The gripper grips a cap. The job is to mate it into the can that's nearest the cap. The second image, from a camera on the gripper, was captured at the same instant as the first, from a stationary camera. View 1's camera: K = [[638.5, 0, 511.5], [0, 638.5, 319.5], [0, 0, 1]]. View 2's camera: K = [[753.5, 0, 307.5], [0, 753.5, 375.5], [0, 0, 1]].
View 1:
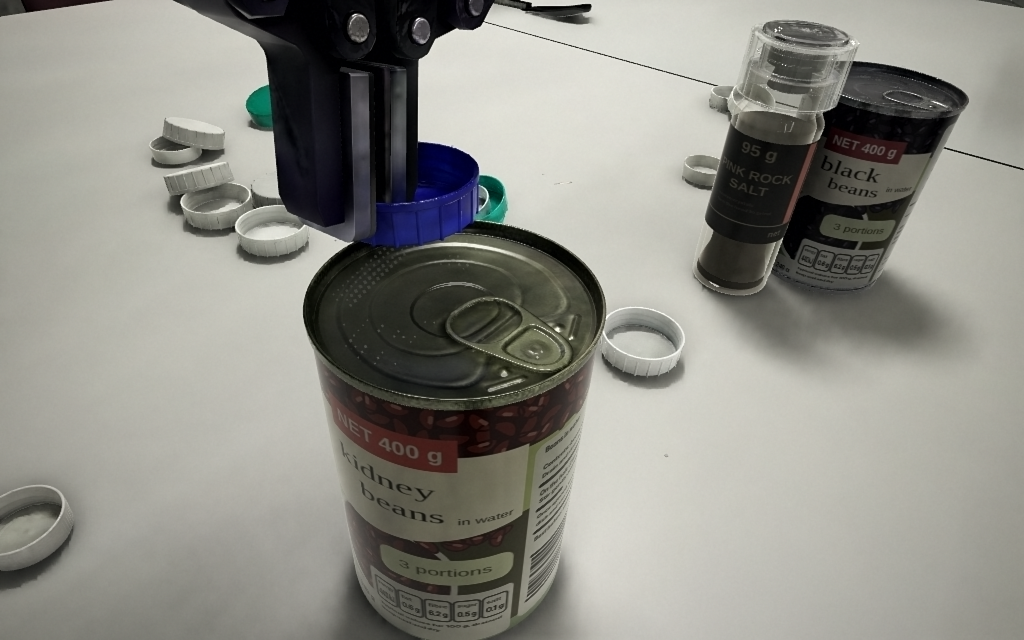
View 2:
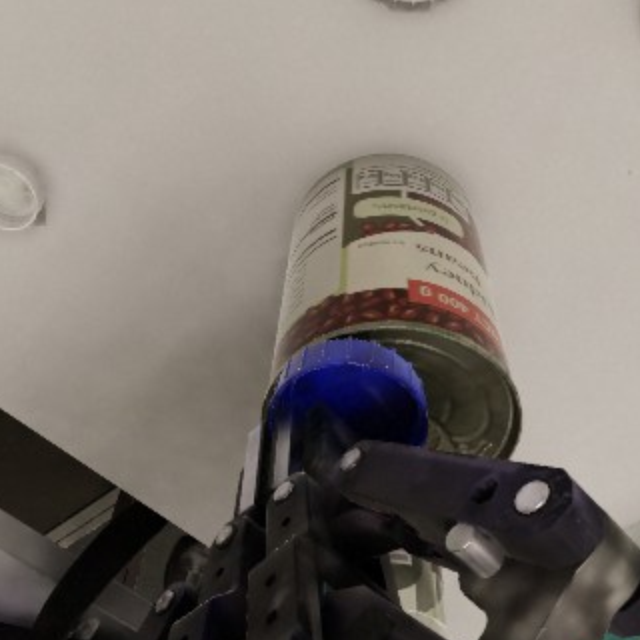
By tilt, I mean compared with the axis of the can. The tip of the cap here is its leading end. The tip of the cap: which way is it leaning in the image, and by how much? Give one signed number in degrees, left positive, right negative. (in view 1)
-2°
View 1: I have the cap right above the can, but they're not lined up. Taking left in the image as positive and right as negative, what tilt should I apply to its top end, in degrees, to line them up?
-2°
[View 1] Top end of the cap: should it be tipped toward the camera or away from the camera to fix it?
toward
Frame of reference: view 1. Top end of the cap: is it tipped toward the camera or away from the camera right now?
away
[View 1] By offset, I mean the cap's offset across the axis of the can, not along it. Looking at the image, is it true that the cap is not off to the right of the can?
Yes
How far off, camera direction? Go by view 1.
21.8 mm too far from the camera.
